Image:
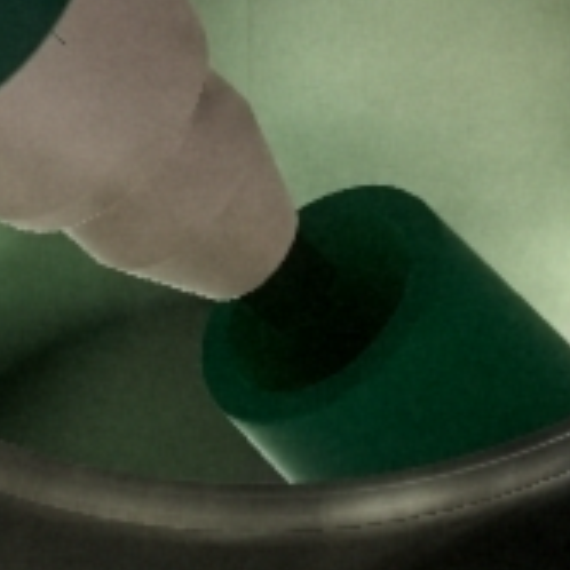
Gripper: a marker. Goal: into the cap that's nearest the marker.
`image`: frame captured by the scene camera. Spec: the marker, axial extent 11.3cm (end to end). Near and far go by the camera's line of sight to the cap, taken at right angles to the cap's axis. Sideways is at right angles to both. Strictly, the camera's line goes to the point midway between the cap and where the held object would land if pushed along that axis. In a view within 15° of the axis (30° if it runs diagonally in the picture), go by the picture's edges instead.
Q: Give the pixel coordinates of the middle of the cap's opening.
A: (318, 301)
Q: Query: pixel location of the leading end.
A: (320, 303)
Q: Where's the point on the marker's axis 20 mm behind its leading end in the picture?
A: (95, 102)
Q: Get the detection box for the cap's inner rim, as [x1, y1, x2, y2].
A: [227, 211, 410, 392]
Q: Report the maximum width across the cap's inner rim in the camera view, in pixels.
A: 219 px
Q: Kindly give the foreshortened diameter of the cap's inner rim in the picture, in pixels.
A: 134 px
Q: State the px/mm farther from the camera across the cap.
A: 10.9
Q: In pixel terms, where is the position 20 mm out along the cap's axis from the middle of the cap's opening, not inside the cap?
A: (116, 94)
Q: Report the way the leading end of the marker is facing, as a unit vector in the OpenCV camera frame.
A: [0.61, 0.51, 0.60]
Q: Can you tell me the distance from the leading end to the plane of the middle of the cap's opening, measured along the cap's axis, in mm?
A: 4.0 mm
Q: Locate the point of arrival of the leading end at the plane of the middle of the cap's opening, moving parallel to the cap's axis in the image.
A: (360, 343)
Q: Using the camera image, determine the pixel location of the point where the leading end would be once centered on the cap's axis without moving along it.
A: (279, 261)
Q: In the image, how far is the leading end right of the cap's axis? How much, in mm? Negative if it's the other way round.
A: 0.0
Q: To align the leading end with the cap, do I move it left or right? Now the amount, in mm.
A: 0.0 mm
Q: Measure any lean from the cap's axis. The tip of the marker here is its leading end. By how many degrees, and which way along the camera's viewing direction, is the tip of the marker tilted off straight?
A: 2.3° toward the camera
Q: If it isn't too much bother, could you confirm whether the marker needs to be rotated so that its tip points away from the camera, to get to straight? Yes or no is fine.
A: Yes
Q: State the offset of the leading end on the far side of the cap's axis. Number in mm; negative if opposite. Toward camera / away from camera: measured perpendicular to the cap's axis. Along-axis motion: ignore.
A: -5.5
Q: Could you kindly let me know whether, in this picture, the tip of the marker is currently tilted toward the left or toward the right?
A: The tip is tilted toward the right.
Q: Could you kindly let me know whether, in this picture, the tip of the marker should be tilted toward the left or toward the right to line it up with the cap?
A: The tip should be tilted toward the left.
